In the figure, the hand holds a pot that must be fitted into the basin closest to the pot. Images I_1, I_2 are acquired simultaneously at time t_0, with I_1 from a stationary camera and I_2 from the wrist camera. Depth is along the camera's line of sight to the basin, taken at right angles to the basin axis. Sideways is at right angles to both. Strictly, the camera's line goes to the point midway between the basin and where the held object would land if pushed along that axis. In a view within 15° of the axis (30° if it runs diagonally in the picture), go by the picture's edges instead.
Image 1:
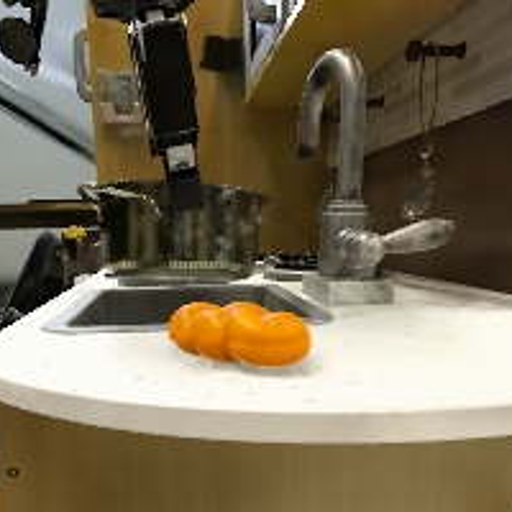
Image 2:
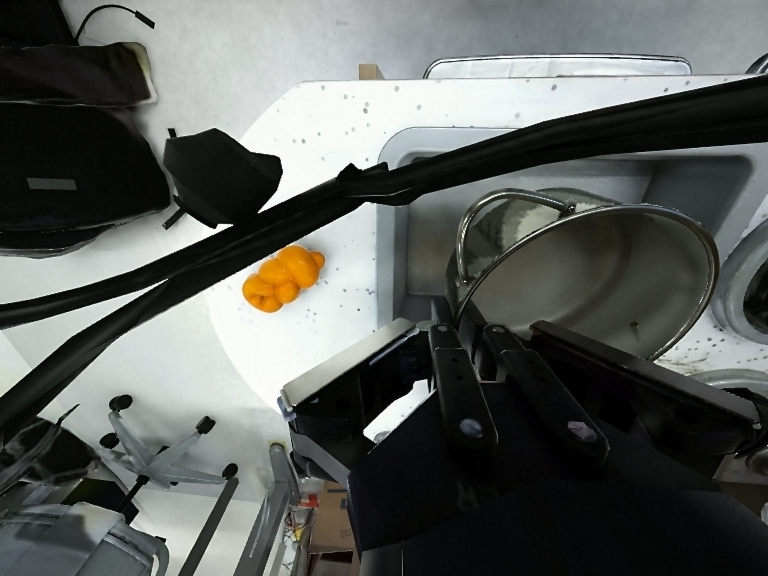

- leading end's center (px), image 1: (178, 278)
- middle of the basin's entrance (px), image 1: (187, 300)
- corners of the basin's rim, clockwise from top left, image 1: (60, 327), (104, 289), (264, 284), (317, 318)
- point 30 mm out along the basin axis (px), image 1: (185, 263)
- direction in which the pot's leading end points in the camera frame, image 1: [-0.04, 0.99, 0.12]
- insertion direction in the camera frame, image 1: [0.03, 0.97, 0.24]
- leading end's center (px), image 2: (524, 268)
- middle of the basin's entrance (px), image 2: (538, 266)
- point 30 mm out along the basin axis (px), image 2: (555, 284)
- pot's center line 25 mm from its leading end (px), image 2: (541, 287)
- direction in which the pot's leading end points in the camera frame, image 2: [-0.02, -0.55, 0.83]
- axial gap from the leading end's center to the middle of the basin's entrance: 19.4 mm
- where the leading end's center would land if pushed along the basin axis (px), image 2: (516, 257)
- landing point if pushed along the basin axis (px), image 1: (179, 303)

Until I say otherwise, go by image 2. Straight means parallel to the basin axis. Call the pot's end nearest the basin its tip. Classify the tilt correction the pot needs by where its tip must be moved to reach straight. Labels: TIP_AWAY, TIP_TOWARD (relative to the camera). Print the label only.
TIP_AWAY

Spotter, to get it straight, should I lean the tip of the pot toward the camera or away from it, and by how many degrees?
Away from the camera, 7°

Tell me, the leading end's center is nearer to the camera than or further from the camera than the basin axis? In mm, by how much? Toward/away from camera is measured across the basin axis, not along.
17.7 mm nearer

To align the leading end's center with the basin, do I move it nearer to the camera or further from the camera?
further

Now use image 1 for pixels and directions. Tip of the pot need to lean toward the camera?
No

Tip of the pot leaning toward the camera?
Yes

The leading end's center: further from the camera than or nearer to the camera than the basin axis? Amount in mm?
18.4 mm nearer
